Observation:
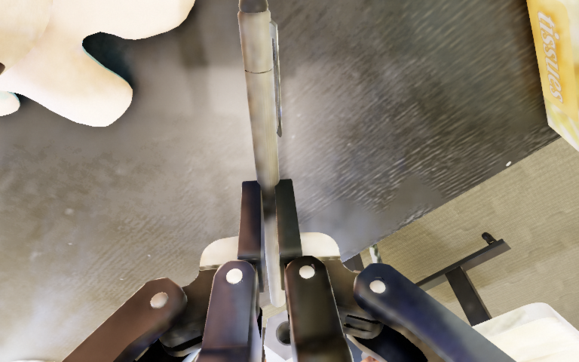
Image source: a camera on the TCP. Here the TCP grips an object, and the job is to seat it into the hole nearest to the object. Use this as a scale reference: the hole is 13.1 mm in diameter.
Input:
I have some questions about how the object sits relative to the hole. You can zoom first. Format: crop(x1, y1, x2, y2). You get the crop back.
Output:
crop(230, 262, 330, 362)
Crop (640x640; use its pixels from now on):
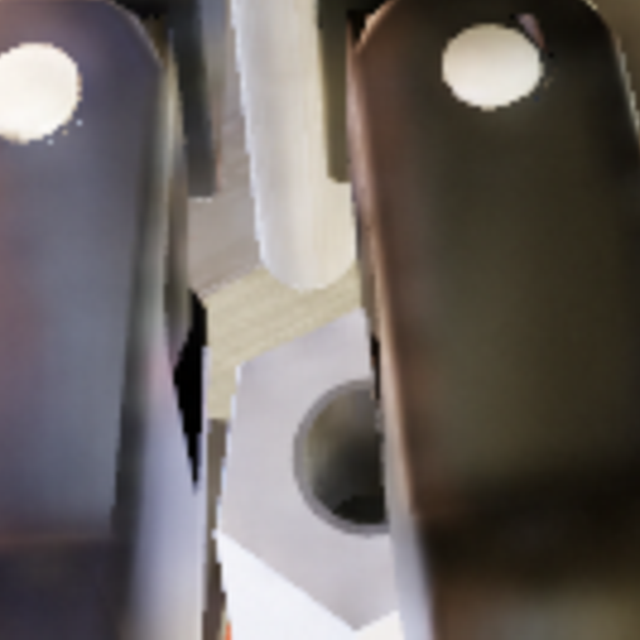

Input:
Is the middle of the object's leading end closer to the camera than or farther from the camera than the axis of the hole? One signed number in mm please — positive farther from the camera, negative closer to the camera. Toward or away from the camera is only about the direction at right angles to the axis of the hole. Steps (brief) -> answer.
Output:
Leading end at x=308, y=248, hole at x=370, y=455
Gap along the axis ≈ 31.2 mm
Pushed straight in, it lands at x=321, y=407
Its miss has a component of 51.7 px farther from the camera
Scale that way ≈ 10.22 px/mm
Offset = 51.7 / 10.22 = 5.1 mm
So: 5.1
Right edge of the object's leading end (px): x=357, y=244
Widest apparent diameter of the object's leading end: 97 px
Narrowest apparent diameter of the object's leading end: 89 px
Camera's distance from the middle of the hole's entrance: 22.0 cm
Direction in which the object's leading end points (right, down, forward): [0.02, 0.75, 0.66]
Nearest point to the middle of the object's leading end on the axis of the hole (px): x=363, y=298
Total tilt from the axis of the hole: 0°
